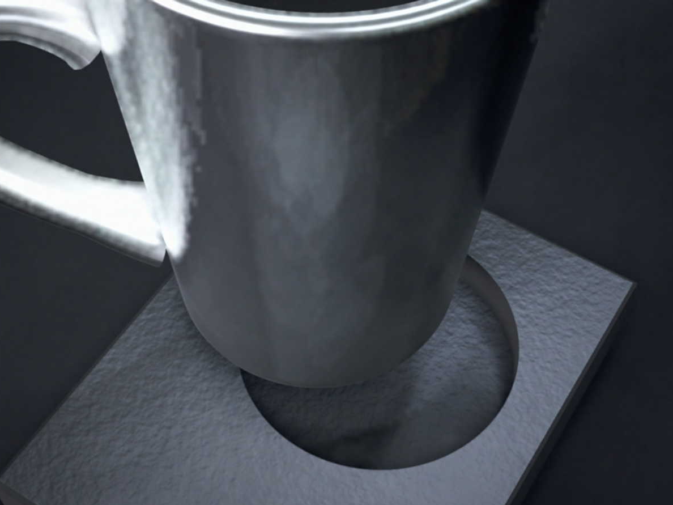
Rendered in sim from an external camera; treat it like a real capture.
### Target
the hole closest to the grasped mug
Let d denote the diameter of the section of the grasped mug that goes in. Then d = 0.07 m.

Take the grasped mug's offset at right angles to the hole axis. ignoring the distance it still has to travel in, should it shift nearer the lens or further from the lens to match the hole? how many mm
nearer the lens, 13.8 mm

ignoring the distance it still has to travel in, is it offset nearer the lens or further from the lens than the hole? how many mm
further from the lens, 13.8 mm

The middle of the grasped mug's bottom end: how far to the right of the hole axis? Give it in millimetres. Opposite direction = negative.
-15.3

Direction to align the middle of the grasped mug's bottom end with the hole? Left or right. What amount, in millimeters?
right, 15.3 mm

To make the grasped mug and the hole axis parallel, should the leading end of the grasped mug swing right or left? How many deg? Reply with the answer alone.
right, 1 deg

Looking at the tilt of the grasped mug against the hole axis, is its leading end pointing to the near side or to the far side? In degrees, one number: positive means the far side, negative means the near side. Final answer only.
+1

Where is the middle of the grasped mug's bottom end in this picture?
(317, 269)

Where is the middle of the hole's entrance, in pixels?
(378, 338)

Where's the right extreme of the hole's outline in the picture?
(518, 340)

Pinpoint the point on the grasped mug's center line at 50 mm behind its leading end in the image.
(318, 141)

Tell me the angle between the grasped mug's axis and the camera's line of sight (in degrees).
33 deg

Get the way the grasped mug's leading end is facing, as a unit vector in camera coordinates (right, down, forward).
[-0.03, 0.54, 0.84]

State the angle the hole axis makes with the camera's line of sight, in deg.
30 deg

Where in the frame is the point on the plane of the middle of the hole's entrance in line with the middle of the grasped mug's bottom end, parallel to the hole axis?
(318, 292)
